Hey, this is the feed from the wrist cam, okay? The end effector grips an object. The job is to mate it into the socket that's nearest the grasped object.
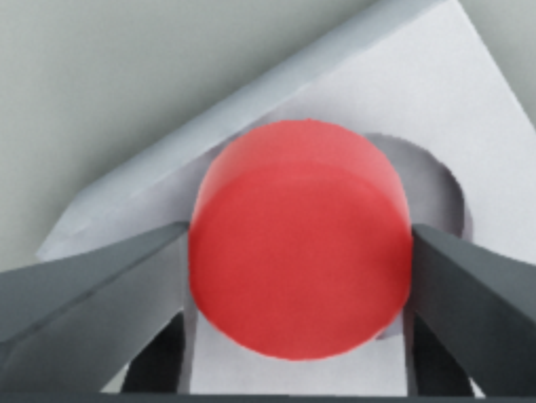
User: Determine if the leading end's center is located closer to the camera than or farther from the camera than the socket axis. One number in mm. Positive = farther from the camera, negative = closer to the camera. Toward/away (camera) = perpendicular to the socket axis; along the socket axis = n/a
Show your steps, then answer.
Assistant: Leading end at (301, 217), socket at (361, 240)
Gap along the axis ≈ 4.5 mm
Pushed straight in, it lands at (302, 206)
Its miss has a component of 36.3 px closer to the camera
Scale that way ≈ 6.29 px/mm
Offset = 36.3 / 6.29 = 5.8 mm
Answer: -5.8

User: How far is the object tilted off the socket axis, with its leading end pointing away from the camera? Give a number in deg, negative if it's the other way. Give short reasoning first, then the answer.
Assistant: Leading end at (301, 217)
10 mm back along its center line: (300, 250)
If it were straight, that would be at (301, 243)
The difference has a component of 7.5 px farther from the camera
At about 6.92 px/mm, that's 7.5 / 6.92 = 1.1 mm
Its rear end leans asin(1.1 / 10) = 6° that way, so its leading end points closer to the camera
Answer: -6

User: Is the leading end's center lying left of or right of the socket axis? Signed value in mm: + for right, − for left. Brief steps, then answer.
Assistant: Leading end at (301, 217), socket at (361, 240)
Gap along the axis ≈ 4.5 mm
Pushed straight in, it lands at (302, 206)
Its miss has a component of 57.7 px left
Scale that way ≈ 6.72 px/mm
Offset = 57.7 / 6.72 = 8.6 mm
Answer: -8.6

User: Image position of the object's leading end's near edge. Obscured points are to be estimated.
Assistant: (295, 118)

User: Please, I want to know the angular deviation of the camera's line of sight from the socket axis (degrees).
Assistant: 22°

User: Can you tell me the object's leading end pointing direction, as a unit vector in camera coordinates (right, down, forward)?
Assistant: [0.00, -0.40, 0.91]

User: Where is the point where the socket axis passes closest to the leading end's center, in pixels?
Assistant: (363, 251)
